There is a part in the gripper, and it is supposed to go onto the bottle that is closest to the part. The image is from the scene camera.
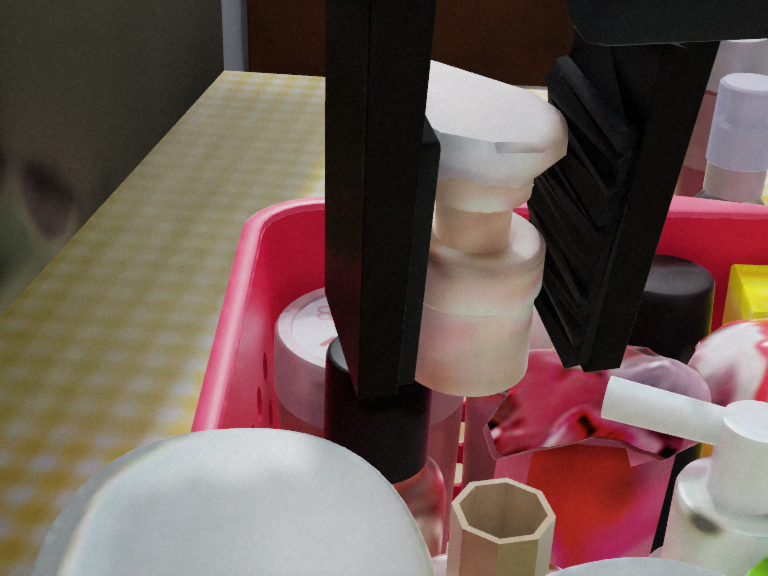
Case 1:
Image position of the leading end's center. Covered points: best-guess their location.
(462, 355)

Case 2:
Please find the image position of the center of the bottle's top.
(502, 508)

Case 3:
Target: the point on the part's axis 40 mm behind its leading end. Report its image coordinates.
(487, 155)

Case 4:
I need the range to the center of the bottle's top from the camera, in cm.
21.7 cm

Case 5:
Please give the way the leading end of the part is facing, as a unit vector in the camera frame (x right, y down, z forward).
[-0.06, 0.84, 0.54]

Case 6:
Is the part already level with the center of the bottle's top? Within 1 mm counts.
no

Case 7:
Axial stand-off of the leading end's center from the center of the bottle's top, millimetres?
33.1 mm

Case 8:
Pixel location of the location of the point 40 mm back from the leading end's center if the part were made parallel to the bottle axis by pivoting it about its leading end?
(477, 146)

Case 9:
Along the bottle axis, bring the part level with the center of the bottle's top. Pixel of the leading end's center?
(451, 500)

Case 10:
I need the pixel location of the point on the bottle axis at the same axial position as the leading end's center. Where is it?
(517, 363)

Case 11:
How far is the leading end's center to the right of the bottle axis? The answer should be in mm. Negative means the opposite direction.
-10.0

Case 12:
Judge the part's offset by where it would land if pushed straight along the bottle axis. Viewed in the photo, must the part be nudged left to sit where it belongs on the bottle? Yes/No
No

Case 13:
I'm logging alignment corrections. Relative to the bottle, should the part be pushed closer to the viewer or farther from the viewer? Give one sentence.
It should be pushed closer to the viewer.

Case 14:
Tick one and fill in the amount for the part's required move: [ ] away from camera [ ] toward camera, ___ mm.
Toward camera, 0.8 mm

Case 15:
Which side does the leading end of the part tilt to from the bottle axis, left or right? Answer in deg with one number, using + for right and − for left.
-3

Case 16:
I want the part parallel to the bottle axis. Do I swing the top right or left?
left

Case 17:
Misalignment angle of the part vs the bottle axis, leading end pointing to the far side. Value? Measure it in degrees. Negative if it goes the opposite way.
5

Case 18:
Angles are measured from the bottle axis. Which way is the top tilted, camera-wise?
Toward the camera.

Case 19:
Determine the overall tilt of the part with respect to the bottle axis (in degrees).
5°
